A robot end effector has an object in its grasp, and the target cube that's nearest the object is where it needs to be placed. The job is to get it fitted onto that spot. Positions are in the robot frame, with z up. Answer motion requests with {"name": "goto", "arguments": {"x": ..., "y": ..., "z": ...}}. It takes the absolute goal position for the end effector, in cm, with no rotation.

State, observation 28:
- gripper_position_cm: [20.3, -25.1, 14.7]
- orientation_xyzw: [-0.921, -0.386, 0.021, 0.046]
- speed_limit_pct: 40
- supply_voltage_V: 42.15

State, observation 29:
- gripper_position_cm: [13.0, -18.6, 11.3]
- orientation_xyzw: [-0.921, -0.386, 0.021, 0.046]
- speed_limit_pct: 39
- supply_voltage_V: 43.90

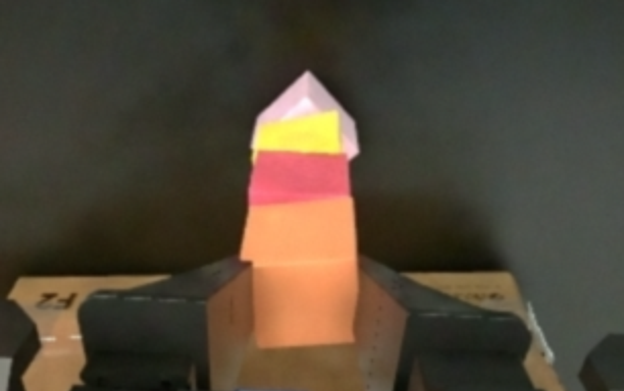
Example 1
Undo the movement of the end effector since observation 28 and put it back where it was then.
{"name": "goto", "arguments": {"x": 20.3, "y": -25.1, "z": 14.7}}
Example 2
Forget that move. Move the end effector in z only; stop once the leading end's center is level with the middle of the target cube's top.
{"name": "goto", "arguments": {"x": 13.0, "y": -18.6, "z": 11.1}}
